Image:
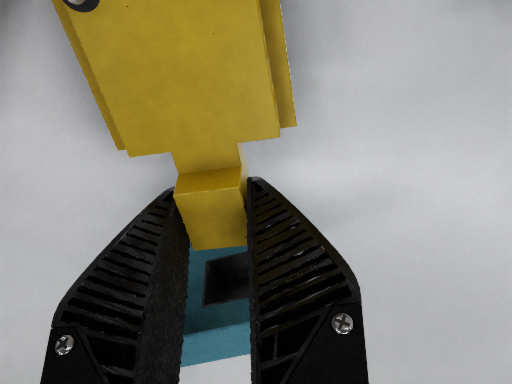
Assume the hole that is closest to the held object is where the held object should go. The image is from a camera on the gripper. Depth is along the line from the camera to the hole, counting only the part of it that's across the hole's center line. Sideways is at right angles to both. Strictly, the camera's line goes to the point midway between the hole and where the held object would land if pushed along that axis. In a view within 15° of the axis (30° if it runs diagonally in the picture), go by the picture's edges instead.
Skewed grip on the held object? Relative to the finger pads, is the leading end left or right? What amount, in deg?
0°
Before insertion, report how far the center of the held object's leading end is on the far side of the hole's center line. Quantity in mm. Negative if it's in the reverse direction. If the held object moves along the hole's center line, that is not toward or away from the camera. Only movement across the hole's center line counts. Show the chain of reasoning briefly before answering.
Leading end at [226, 227], hole at [233, 276]
Gap along the axis ≈ 23.7 mm
Pushed straight in, it lands at [248, 273]
Its miss has a component of 3.9 px to the near side
Scale that way ≈ 1.92 px/mm
Offset = 3.9 / 1.92 = 2.0 mm
Answer: -2.0
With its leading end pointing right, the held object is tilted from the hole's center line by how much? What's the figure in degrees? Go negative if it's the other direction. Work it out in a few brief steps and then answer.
Leading end at [226, 227]
50 mm back along its center line: [186, 95]
If it were straight, that would be at [164, 98]
The difference has a component of 20.3 px right
At about 3.69 px/mm, that's 20.3 / 3.69 = 5.5 mm
Its tail end leans asin(5.5 / 50) = 6° that way, so its leading end points left
Answer: -6
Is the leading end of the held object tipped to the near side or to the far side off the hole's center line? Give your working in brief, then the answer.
Leading end at [226, 227]
50 mm back along its center line: [186, 95]
If it were straight, that would be at [164, 98]
The difference has a component of 4.9 px to the near side
At about 1.4 px/mm, that's 4.9 / 1.4 = 3.5 mm
Its tail end leans asin(3.5 / 50) = 4° that way, so its leading end points to the far side
Answer: Far side
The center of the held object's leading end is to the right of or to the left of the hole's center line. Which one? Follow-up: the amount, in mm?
5.1 mm right
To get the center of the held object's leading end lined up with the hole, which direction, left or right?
Left
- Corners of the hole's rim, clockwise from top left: [207, 262], [261, 249], [263, 292], [203, 305]
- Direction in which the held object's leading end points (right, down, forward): [0.17, 0.76, 0.62]
